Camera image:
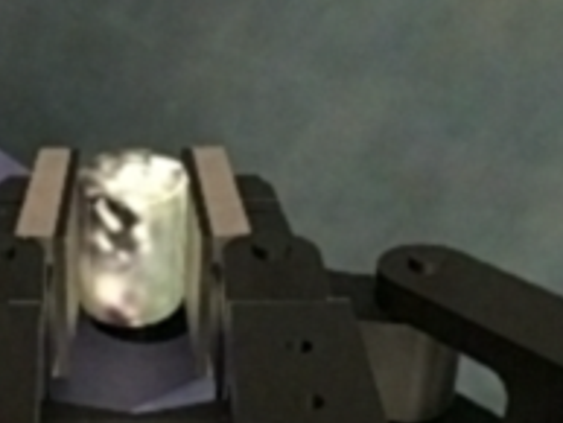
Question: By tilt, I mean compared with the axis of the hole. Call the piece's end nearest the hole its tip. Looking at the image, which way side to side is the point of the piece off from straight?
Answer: Right
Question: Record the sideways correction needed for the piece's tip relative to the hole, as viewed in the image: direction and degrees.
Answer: Left, 4°
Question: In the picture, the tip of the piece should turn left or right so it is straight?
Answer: left
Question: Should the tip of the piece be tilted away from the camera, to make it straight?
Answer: No
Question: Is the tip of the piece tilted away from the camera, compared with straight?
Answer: Yes
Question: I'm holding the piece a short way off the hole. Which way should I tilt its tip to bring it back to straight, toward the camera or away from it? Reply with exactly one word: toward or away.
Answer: toward
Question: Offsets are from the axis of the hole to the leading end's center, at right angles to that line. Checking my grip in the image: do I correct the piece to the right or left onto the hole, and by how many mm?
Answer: Right, 2.1 mm
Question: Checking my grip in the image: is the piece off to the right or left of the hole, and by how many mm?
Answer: Left, 2.1 mm
